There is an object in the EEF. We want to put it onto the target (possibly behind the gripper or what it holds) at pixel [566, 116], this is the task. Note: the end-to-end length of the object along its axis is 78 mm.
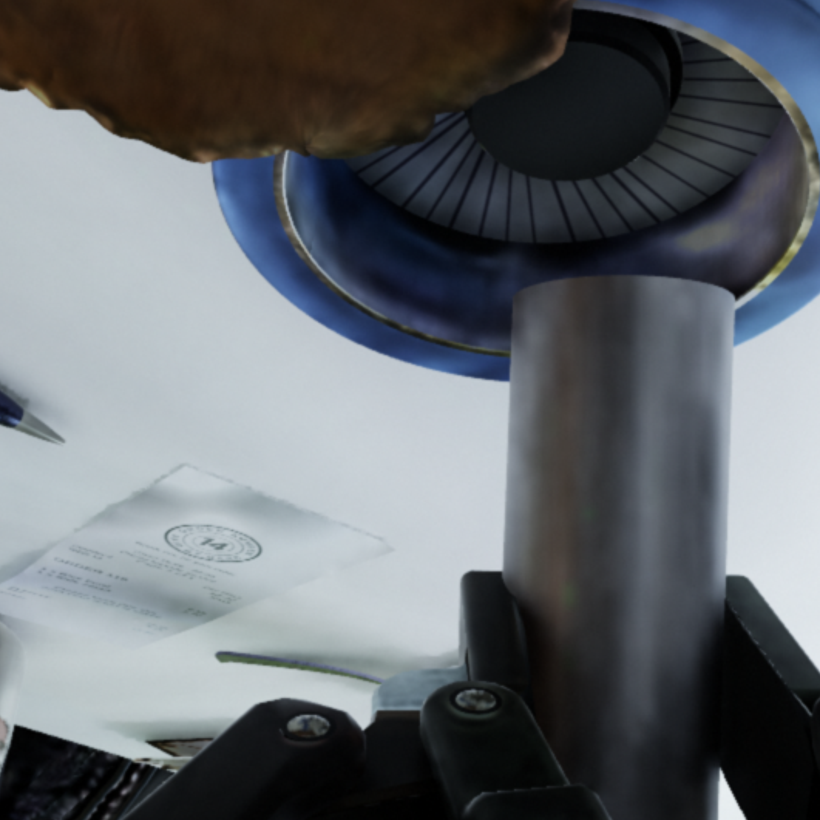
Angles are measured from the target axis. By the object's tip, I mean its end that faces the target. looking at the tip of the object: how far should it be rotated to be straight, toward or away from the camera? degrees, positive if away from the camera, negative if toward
+23°
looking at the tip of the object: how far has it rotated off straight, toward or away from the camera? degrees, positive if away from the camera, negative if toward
-23°
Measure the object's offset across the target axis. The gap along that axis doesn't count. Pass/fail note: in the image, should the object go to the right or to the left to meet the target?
To the left
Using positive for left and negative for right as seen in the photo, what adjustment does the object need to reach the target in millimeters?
+8 mm
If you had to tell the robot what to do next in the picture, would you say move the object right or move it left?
I'd say move it left.
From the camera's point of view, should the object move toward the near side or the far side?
Toward the near side.
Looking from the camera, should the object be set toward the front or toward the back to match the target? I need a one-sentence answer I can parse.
It should be set toward the front.
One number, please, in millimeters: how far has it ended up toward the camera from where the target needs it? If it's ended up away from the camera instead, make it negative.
-11 mm
